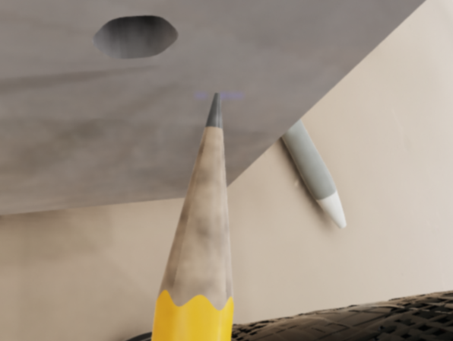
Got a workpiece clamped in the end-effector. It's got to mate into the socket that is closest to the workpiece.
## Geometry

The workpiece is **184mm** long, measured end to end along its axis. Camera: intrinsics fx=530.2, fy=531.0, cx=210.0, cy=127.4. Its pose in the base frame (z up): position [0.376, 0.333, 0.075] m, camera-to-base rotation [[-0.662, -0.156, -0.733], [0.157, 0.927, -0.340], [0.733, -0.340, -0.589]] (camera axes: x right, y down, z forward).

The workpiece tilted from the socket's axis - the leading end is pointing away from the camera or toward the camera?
Toward
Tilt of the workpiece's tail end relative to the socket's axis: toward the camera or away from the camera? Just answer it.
Away
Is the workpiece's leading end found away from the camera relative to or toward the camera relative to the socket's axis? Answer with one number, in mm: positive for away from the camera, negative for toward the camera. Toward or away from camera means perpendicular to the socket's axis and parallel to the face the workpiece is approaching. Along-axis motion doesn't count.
6.7
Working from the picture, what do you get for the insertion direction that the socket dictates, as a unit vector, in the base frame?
[0.00, -1.00, 0.00]
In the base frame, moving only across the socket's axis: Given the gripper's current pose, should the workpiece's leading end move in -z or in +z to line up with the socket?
-z
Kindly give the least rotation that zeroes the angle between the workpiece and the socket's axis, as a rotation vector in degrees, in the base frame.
[16, 0, 5]
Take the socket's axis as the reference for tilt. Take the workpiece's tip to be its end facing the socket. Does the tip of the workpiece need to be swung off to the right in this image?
No.
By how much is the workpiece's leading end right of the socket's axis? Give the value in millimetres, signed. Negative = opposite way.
7.0
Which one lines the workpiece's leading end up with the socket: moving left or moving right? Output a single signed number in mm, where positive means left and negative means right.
7.0
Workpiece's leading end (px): (217, 92)
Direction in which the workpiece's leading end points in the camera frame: [0.10, -0.97, 0.23]
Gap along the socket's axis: 3.6 mm
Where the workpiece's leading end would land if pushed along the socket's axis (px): (212, 61)
